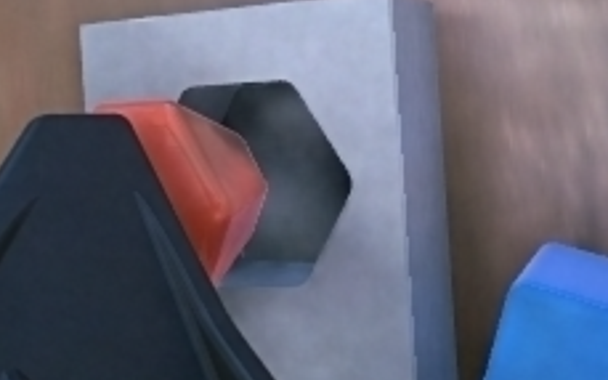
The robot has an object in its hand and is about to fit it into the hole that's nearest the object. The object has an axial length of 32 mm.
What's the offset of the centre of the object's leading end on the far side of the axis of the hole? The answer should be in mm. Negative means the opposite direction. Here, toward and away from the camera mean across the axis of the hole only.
0.2
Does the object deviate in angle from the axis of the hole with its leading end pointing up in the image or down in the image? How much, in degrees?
0 deg
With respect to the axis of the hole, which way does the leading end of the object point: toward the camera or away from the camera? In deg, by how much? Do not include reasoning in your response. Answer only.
21 deg toward
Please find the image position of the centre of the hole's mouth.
(242, 184)
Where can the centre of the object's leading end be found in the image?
(226, 184)
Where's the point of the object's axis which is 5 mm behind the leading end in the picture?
(199, 190)
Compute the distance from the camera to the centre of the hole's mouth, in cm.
13.5 cm
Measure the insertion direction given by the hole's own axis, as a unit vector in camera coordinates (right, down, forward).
[0.45, -0.03, 0.89]
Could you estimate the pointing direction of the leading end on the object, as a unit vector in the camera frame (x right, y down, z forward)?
[0.72, -0.12, 0.68]
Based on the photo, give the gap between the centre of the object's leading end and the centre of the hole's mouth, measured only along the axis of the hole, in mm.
4.6
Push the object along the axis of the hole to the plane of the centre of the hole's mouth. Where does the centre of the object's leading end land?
(239, 180)
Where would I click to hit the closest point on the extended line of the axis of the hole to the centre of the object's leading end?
(228, 188)
